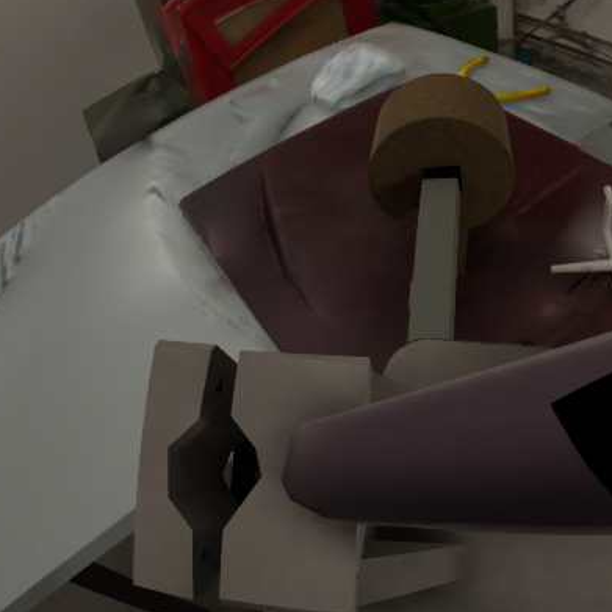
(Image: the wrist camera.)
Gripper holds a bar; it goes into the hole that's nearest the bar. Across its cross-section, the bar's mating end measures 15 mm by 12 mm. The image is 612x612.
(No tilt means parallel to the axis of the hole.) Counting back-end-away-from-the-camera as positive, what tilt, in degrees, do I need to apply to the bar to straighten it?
-14 degrees

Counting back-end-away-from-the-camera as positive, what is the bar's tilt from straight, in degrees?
14 degrees

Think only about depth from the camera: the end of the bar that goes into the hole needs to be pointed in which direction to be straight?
Away from the camera

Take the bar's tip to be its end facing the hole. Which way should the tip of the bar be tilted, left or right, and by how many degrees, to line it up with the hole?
Left, 3 degrees
